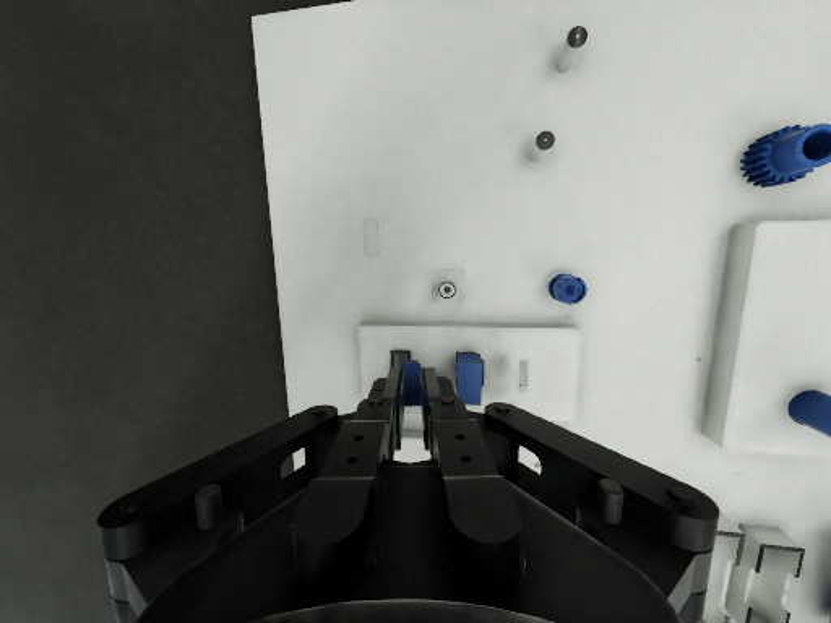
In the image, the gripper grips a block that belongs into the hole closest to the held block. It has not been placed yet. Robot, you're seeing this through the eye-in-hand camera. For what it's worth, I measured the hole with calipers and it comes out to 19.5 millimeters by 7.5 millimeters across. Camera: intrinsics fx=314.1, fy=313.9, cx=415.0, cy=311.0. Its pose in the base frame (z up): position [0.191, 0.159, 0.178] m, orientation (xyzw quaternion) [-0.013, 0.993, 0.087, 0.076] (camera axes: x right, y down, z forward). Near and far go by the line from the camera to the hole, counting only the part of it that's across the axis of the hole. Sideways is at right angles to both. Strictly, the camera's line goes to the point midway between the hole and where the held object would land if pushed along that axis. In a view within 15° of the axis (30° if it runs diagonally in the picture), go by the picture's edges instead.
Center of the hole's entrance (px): [401, 370]

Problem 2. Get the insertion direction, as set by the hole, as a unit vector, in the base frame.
[0.00, 0.00, -1.00]

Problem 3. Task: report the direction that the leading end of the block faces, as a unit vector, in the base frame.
[0.14, 0.03, -0.99]

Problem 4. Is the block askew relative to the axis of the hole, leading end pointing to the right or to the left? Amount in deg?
7° left

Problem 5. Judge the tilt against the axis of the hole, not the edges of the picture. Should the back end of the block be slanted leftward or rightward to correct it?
It should be slanted leftward.

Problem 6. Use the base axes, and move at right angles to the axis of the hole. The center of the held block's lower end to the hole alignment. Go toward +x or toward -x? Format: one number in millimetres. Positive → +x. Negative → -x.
7

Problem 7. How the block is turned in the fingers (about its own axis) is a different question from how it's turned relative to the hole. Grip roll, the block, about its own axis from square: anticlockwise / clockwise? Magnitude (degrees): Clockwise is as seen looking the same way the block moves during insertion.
0°

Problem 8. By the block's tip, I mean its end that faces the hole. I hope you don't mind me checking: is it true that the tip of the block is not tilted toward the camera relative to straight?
Yes
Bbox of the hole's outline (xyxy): [393, 353, 408, 387]
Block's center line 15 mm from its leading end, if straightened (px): [407, 387]

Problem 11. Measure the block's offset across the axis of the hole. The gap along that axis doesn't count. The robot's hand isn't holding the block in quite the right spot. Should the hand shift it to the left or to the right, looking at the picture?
It should shift it to the left.

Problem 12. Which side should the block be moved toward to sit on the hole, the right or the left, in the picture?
left
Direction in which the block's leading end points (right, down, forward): [0.01, -0.15, 0.99]
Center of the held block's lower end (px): [412, 376]
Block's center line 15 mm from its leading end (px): [411, 387]
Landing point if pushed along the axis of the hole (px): [413, 375]
